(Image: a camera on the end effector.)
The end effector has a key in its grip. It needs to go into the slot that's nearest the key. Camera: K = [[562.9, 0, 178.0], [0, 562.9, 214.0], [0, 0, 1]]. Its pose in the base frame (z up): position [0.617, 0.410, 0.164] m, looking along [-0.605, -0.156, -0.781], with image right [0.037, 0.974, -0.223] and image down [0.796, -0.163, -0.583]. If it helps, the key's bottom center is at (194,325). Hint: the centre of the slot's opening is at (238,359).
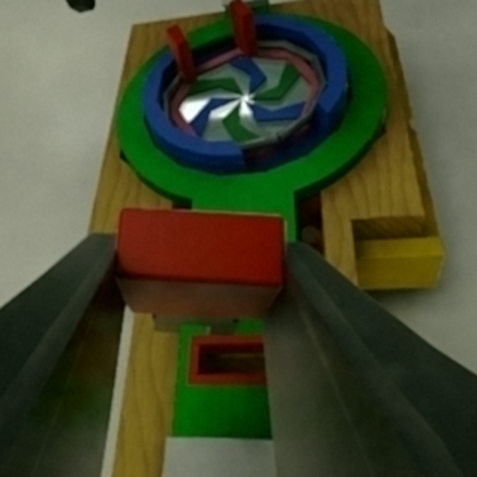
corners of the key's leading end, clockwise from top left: (161,316), (228,320), (227,335), (159,331)
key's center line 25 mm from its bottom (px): (196,296)
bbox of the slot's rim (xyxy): [199, 344, 278, 373]
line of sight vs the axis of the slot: 23°
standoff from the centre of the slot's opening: 12.1 mm
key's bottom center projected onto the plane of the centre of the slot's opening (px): (204,348)
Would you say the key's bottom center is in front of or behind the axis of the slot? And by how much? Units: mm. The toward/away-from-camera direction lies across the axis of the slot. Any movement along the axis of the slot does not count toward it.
5.5 mm behind
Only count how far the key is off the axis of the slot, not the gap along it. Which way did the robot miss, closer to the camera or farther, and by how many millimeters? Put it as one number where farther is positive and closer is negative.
+5.5 mm
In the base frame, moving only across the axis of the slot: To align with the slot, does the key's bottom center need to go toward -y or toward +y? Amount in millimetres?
7.5 mm +y
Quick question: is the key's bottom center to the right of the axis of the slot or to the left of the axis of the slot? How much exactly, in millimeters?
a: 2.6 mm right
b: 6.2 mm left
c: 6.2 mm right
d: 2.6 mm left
b
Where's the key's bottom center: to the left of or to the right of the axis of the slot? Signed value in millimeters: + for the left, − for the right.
6.2
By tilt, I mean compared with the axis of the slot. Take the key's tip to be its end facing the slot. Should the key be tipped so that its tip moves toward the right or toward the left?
Its tip should move toward the right.
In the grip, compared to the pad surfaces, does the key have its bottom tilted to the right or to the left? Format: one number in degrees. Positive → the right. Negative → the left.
0
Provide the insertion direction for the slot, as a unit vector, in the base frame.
[0.00, 0.00, -1.00]
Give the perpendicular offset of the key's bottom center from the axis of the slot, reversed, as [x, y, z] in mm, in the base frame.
[3.5, 7.5, 0.0]
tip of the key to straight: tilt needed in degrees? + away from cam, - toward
-18°
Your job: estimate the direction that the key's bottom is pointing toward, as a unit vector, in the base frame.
[-0.25, -0.20, -0.95]
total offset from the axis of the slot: 8.3 mm
